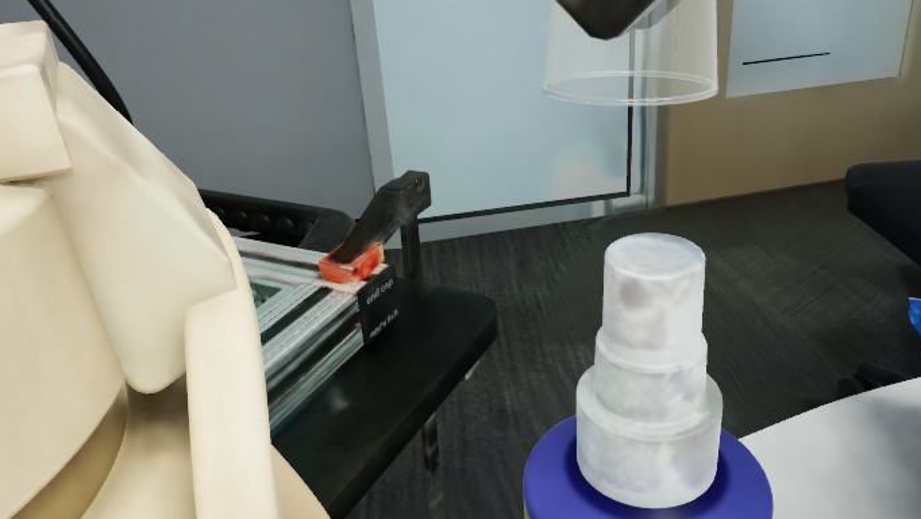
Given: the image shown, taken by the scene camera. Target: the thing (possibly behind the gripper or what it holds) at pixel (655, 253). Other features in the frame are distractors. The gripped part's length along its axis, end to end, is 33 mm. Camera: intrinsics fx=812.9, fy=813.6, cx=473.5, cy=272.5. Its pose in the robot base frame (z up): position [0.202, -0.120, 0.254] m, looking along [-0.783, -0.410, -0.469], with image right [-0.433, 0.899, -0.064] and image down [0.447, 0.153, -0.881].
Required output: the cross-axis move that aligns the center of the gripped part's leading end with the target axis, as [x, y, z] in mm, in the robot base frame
[-2.8, 4.8, 0.0]
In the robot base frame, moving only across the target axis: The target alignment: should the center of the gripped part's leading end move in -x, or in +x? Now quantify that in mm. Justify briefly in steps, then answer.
Move right ≈ 5.3 mm, along [-0.25, 0.97, 0.00]
Move away from the camera ≈ 1.5 mm, along [-0.97, -0.25, 0.00]
x: 5.3 × -0.25 + 1.5 × -0.97 = -2.8 mm
So: -x, 2.8 mm
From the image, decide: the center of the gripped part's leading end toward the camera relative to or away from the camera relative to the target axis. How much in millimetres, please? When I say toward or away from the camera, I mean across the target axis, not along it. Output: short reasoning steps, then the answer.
Lower end at [628, 89], target at [655, 253]
Gap along the axis ≈ 29.6 mm
Pushed straight on, it lands at [623, 256]
Its miss has a component of 3.9 px toward the camera
Scale that way ≈ 2.58 px/mm
Offset = 3.9 / 2.58 = 1.5 mm
So: Toward, 1.5 mm
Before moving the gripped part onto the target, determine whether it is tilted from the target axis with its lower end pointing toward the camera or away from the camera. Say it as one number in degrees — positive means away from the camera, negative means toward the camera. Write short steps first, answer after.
If it were straight, the gripped part would be seen about 74° from end-on
It's seen about 80° from end-on
Its upper end leans 80 - 74 = 6° away from the camera, so its lower end points toward the camera
So: -6
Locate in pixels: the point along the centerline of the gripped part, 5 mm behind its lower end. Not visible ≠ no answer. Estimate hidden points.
[629, 57]
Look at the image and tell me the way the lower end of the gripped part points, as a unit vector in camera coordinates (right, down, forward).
[0.03, 0.92, 0.38]
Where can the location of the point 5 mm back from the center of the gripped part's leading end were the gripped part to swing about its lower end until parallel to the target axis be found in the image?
[628, 57]
